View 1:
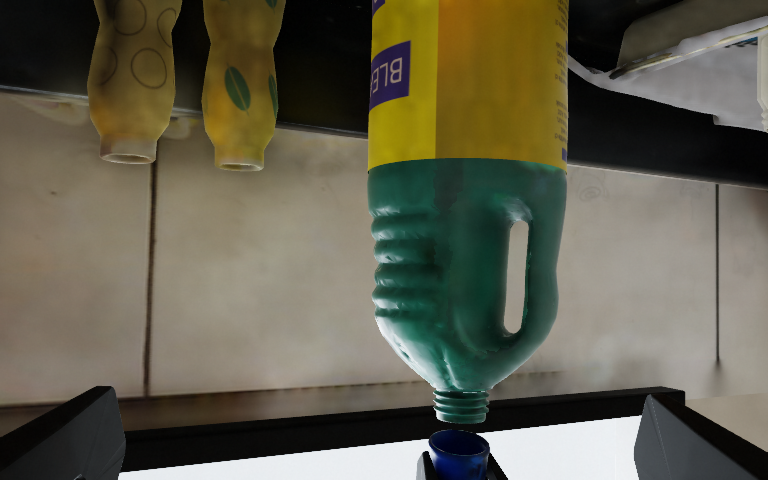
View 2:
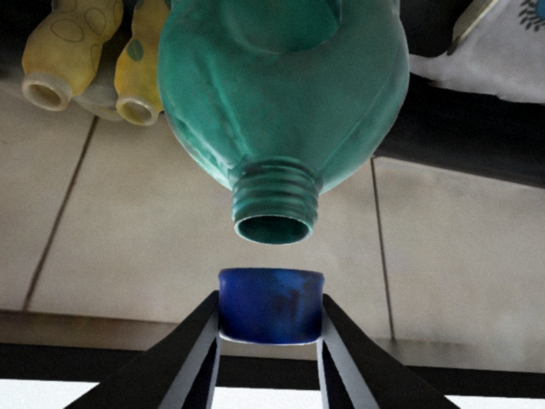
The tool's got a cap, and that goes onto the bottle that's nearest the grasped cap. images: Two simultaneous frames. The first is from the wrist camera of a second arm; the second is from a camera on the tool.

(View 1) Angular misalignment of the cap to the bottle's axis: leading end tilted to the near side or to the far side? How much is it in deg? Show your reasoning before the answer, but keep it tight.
Leading end at (459, 442)
20 mm back along its center line: (456, 475)
If it were straight, that would be at (458, 478)
The difference has a component of 2.0 px to the far side
At about 0.53 px/mm, that's 2.0 / 0.53 = 3.8 mm
Its tail end leans asin(3.8 / 20) = 11° that way, so its leading end points to the near side
Answer: 11° to the near side
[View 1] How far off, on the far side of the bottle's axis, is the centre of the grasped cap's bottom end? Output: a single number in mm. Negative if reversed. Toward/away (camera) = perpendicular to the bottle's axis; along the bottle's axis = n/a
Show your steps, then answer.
View 1: leading end at (459, 442), bottle at (460, 418)
View 2: leading end at (271, 272), bottle at (273, 231)
Let g be the gap along the axis, d the offset away from view 1's camera, and s the offset to the right in view 1
s ≈ -0.8 mm
In view 1 it looks 13.1 mm out along the axis: 0.98 g - 0.2 d = 13.1
In view 2 it looks 13.7 mm out along the axis: 0.92 g + 0.36 d - 0.14 s = 13.7
Solving: g = 13.8 mm, d = 2.4 mm
Answer: +2.4
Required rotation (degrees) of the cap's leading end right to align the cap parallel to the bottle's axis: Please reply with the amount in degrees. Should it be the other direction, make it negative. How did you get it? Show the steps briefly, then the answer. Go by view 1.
Leading end at (459, 442)
20 mm back along its center line: (456, 475)
If it were straight, that would be at (458, 478)
The difference has a component of 2.0 px left
At about 1.79 px/mm, that's 2.0 / 1.79 = 1.1 mm
Its tail end leans asin(1.1 / 20) = 3° that way, so its leading end points right
Answer: -3
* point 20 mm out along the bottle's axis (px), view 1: (460, 454)
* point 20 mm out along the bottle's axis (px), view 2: (270, 289)
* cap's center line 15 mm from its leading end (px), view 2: (270, 320)
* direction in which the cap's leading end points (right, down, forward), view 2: [0.04, -0.96, 0.28]
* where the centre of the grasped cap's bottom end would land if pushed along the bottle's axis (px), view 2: (273, 233)
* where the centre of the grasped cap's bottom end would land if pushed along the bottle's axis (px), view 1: (459, 417)
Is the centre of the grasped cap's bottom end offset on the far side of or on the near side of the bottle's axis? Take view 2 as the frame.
far side
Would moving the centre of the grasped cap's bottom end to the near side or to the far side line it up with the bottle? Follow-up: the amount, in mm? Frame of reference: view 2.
2.4 mm to the near side
